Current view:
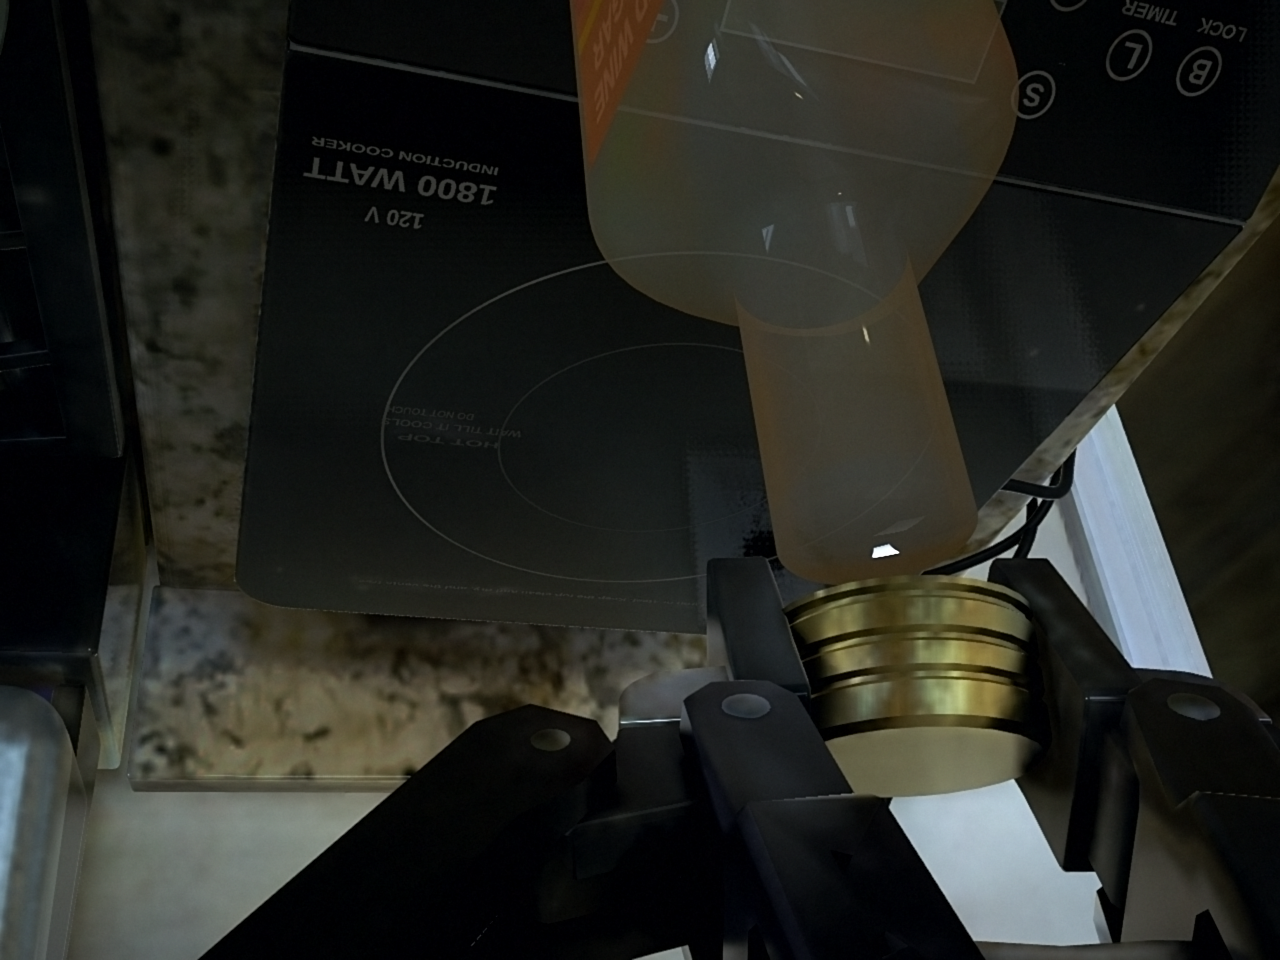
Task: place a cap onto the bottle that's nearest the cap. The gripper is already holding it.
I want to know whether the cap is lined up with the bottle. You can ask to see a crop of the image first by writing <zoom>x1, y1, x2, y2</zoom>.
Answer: <zoom>640, 400, 1130, 890</zoom>
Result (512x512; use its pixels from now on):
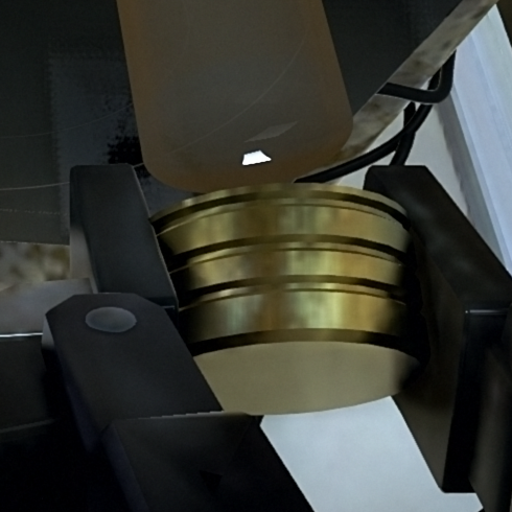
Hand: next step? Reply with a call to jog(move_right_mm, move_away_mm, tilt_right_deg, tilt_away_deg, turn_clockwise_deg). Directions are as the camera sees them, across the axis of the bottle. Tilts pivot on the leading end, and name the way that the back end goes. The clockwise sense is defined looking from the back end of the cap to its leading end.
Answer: jog(-0.1, -0.4, 6, -5, 0)
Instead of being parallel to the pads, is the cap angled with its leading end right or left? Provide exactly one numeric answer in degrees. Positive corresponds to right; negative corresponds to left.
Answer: 0
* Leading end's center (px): (268, 236)
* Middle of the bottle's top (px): (246, 141)
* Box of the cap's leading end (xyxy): [131, 180, 409, 282]
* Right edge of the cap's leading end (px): (410, 222)
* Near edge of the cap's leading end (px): (255, 183)
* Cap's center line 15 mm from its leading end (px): (282, 366)
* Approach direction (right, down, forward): [-0.08, -0.83, 0.55]
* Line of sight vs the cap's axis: 69°
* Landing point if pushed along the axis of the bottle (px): (248, 143)
